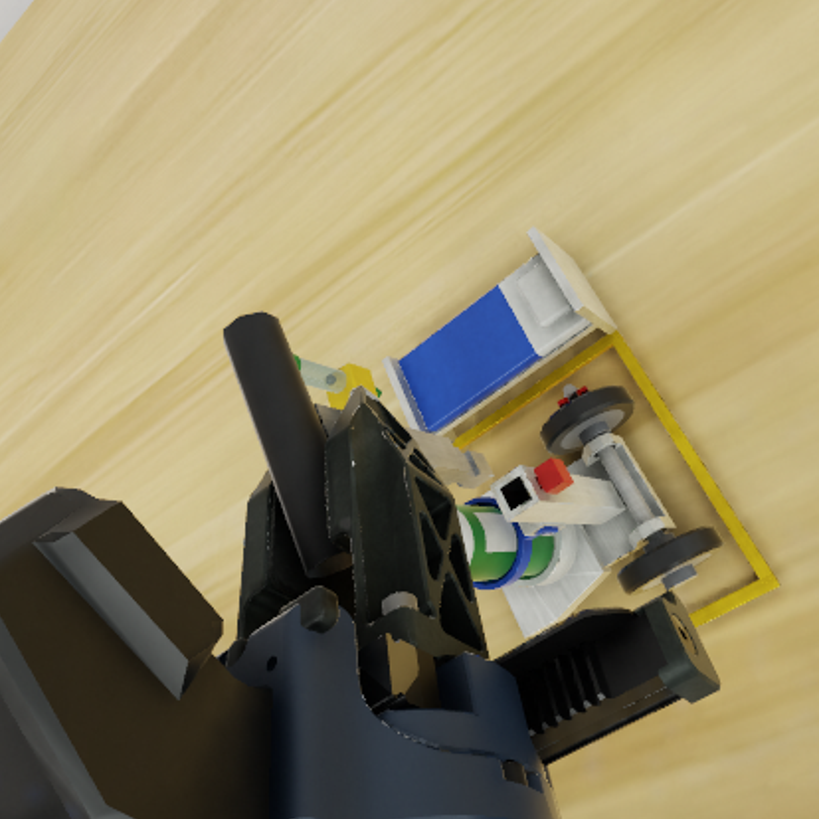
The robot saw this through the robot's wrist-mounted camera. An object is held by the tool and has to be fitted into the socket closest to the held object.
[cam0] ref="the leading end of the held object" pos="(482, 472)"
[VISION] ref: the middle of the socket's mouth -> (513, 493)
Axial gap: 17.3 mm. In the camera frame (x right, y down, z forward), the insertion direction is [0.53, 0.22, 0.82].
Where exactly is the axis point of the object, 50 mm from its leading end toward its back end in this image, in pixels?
(410, 458)
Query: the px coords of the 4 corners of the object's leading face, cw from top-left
(469, 468), (486, 457), (495, 475), (479, 486)
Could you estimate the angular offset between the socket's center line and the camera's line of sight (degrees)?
27 deg
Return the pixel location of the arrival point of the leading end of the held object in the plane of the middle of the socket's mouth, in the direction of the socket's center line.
(506, 475)
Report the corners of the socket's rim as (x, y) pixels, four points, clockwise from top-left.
(496, 488), (518, 473), (531, 498), (508, 513)
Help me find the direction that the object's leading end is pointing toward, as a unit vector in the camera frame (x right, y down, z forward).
[0.45, 0.23, 0.86]
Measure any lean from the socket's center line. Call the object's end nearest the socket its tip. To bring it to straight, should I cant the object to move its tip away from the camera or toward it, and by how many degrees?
Tip toward the camera, 5°
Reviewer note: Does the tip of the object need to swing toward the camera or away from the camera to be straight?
The tip needs to swing 5° toward the camera.
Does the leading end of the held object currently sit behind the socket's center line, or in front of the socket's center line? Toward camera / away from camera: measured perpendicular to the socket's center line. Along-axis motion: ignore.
Behind
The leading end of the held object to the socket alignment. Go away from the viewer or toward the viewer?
Toward
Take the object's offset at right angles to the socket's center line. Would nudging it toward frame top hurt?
Yes
